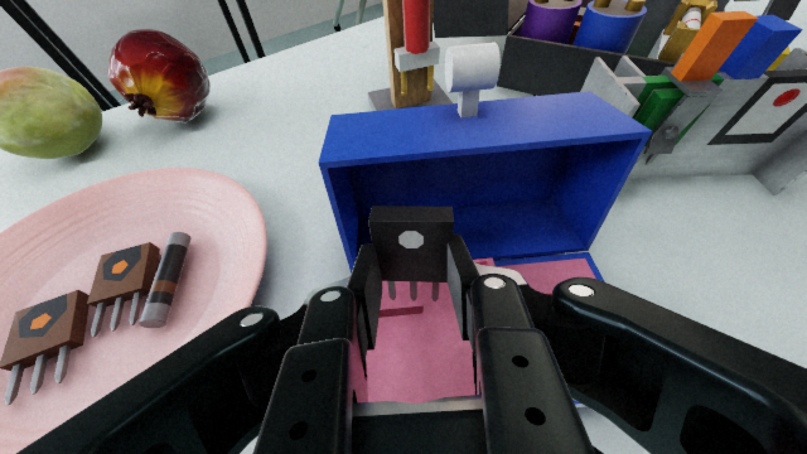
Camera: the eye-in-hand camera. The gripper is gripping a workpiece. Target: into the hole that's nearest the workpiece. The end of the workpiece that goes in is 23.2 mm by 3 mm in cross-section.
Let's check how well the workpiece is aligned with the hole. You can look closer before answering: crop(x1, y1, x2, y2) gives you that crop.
crop(320, 160, 510, 350)
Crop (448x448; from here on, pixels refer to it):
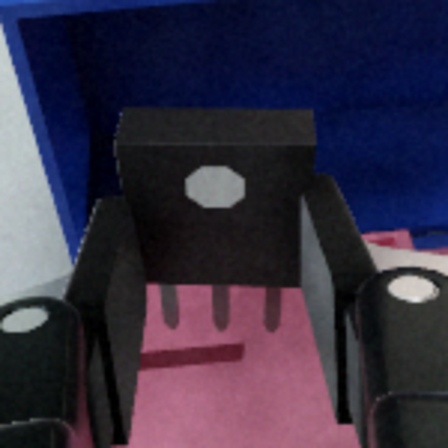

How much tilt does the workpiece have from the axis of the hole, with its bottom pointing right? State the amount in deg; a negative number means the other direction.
-1

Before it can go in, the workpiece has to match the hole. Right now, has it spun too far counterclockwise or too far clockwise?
clockwise

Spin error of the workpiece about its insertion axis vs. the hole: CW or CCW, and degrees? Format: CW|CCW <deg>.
CW 8

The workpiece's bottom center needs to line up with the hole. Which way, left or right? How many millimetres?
Left, 7.7 mm

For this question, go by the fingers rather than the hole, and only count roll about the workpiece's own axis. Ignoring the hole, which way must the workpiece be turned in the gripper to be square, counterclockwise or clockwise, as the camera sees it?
It must be turned counterclockwise in the gripper.

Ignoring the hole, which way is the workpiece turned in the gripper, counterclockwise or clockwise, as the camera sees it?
It's turned clockwise in the gripper.

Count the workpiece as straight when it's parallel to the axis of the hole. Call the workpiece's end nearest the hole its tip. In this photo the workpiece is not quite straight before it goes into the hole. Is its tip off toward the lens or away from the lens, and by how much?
Toward the lens, 11°

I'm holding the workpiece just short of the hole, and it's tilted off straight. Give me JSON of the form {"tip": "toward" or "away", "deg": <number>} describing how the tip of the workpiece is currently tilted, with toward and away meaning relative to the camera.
{"tip": "toward", "deg": 11}

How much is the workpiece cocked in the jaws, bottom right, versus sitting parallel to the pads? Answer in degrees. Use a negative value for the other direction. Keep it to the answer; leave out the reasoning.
-3

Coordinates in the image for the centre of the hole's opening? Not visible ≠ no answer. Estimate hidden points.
(188, 356)

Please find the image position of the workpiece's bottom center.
(221, 329)

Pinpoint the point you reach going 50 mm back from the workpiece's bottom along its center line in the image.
(215, 145)

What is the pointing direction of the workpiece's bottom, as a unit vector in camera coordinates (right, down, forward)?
[0.04, 0.75, 0.67]

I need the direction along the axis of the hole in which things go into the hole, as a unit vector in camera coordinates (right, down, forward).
[0.05, 0.60, 0.80]

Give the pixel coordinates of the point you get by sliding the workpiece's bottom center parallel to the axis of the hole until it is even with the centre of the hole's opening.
(223, 353)

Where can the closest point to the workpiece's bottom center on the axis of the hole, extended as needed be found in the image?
(184, 333)

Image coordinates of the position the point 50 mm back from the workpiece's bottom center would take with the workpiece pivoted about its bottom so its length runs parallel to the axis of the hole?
(214, 193)

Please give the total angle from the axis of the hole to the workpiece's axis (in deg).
11°
